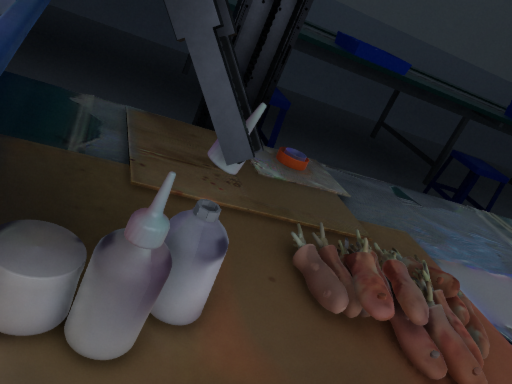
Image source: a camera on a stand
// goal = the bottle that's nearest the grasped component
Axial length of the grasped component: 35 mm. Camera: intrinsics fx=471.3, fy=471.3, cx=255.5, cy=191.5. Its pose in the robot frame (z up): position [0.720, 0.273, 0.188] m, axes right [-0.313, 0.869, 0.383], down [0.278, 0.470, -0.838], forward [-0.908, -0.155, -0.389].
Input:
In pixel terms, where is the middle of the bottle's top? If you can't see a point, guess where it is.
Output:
(209, 205)
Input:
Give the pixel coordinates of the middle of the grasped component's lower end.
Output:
(221, 163)
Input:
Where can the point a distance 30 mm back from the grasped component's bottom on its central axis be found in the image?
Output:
(258, 112)
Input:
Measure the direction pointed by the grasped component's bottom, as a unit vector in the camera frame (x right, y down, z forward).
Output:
[-0.57, 0.72, 0.39]
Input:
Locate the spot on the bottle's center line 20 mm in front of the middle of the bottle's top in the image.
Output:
(223, 171)
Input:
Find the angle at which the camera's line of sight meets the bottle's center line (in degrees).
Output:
63 degrees
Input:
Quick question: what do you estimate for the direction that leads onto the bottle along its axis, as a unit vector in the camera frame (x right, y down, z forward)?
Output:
[-0.38, 0.84, 0.39]
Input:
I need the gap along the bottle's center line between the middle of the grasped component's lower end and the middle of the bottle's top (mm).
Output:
24.5 mm
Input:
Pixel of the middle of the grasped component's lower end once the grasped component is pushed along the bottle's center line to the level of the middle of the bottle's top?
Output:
(203, 207)
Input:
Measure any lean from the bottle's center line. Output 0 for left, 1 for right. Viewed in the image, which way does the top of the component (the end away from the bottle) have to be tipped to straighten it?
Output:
0
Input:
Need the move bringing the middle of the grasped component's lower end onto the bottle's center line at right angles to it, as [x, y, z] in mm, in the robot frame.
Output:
[-4.7, 1.1, 0.0]
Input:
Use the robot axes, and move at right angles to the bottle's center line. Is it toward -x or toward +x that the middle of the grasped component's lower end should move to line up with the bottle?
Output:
-x
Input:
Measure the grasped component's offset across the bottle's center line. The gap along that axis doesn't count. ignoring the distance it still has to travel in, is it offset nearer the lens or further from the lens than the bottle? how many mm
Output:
nearer the lens, 4.2 mm
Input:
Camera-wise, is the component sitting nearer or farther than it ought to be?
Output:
nearer
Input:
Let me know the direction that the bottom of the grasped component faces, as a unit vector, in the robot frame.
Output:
[0.03, -0.22, -0.98]
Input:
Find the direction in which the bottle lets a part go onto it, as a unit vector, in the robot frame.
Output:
[0.00, 0.00, -1.00]
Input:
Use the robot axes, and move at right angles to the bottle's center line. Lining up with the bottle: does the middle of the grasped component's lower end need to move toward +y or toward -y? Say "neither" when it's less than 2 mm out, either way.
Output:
neither
